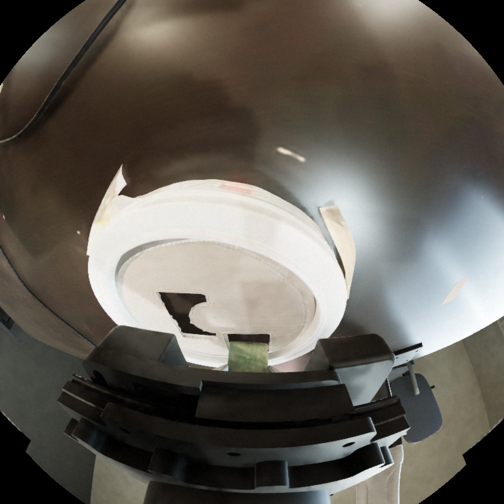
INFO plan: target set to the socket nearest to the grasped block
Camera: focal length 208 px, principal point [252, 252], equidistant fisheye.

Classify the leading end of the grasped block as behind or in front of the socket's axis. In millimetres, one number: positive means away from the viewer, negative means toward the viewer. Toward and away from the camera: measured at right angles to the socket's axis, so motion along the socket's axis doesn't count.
3.7
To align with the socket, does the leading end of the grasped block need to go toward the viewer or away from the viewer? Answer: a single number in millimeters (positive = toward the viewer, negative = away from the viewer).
3.7
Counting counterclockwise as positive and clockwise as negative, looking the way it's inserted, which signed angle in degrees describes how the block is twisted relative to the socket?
-7°
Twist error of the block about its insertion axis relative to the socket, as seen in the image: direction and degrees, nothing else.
clockwise 7°
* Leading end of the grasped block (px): [247, 349]
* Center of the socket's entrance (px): [247, 343]
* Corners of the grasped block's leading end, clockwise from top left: [229, 340], [267, 342], [263, 356], [230, 354]
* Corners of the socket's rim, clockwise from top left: [222, 333], [270, 333], [269, 351], [228, 351]
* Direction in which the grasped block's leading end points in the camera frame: [0.03, -0.63, 0.78]
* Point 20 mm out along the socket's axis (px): [246, 365]
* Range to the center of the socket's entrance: 17.8 cm
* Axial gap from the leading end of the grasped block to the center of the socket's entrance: 3.4 mm
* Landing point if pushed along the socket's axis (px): [248, 345]
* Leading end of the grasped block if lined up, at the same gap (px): [247, 347]
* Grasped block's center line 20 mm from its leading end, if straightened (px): [247, 371]
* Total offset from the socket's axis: 3.7 mm
